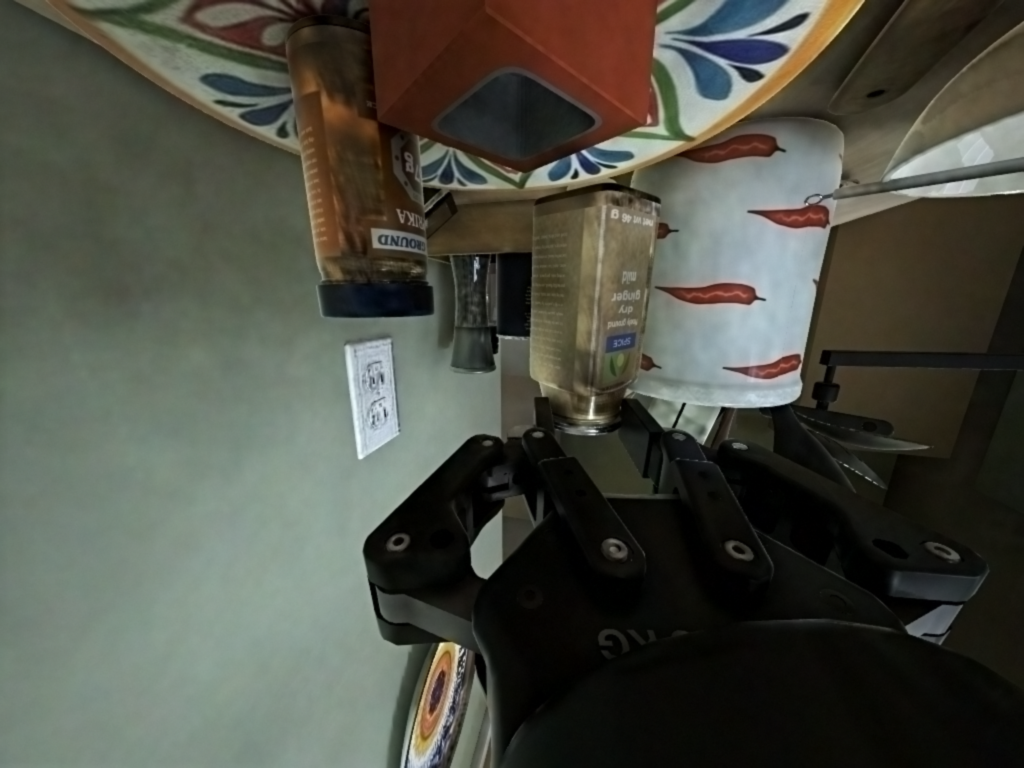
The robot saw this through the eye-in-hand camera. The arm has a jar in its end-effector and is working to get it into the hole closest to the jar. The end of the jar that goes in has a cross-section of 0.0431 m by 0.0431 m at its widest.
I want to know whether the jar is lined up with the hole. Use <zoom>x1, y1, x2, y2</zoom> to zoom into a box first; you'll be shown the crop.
<zoom>220, 10, 810, 600</zoom>
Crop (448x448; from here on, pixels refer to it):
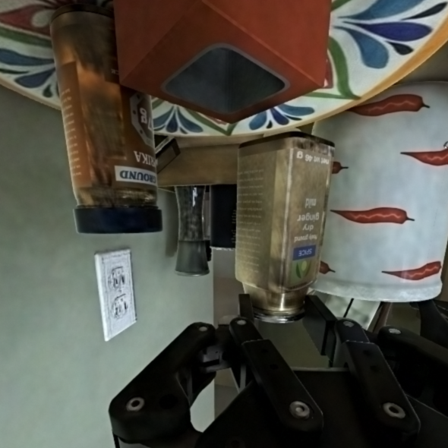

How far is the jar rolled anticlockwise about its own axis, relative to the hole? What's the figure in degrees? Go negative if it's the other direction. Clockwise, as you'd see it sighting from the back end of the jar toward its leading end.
1

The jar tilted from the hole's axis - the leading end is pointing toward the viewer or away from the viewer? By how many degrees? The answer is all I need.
toward, 4°

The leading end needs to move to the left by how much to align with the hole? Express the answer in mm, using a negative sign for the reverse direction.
33

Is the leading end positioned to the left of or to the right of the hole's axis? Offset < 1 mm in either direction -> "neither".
right

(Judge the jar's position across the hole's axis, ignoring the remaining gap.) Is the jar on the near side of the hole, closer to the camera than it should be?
No

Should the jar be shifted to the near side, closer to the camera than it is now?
Yes

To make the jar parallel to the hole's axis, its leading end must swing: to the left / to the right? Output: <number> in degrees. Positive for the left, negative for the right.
1
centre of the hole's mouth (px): (224, 87)
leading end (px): (286, 143)
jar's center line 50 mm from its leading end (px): (279, 231)
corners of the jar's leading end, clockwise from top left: (233, 143), (297, 128), (339, 142), (278, 153)
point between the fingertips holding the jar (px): (275, 307)
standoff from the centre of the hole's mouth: 19 mm
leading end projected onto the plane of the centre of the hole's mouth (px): (288, 105)
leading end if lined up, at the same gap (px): (224, 131)
